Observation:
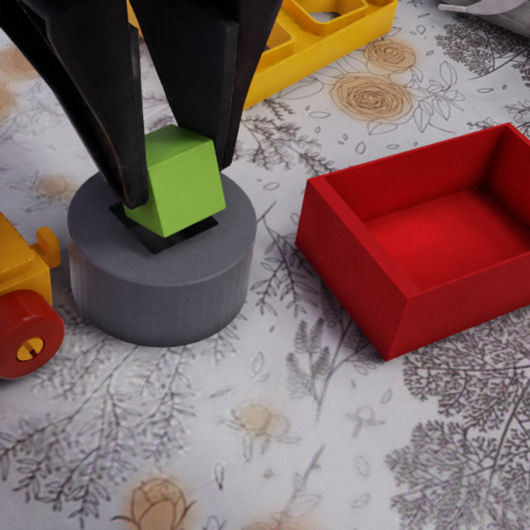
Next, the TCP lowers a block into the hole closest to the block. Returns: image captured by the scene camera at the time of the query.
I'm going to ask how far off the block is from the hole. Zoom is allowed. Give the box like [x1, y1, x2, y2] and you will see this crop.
[70, 120, 330, 380]
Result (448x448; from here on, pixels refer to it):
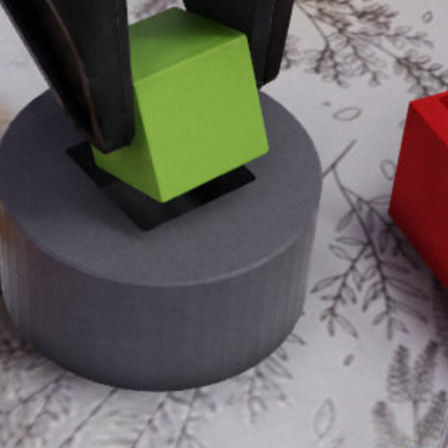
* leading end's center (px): (182, 159)
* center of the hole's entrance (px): (161, 164)
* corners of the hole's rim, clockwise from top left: (63, 150), (177, 101), (258, 178), (143, 233)
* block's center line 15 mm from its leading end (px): (166, 90)
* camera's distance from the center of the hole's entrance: 30.7 cm
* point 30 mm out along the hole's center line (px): (166, 45)
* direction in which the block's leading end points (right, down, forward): [0.15, 0.85, 0.51]
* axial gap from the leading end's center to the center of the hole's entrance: 6 mm
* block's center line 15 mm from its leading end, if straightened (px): (185, 100)
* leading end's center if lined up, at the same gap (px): (161, 142)
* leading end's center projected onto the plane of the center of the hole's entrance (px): (180, 181)
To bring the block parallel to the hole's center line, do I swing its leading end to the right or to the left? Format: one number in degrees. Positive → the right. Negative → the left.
-14.3
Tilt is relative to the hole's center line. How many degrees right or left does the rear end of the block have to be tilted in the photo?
14.3° right.
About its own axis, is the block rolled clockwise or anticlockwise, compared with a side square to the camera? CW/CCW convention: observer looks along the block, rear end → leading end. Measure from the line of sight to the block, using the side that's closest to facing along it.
anticlockwise
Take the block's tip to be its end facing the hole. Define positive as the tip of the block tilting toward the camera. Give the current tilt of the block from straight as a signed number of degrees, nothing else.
15.8
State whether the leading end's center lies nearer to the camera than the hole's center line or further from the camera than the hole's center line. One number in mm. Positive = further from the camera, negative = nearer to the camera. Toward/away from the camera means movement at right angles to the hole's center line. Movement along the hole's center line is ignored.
-5
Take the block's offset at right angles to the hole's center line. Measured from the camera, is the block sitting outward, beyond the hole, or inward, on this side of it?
Inward
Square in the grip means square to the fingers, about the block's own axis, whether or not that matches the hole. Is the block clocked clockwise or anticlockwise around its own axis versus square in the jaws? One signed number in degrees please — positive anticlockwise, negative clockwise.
-1.2
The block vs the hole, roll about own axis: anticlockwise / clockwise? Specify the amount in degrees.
1.5° clockwise
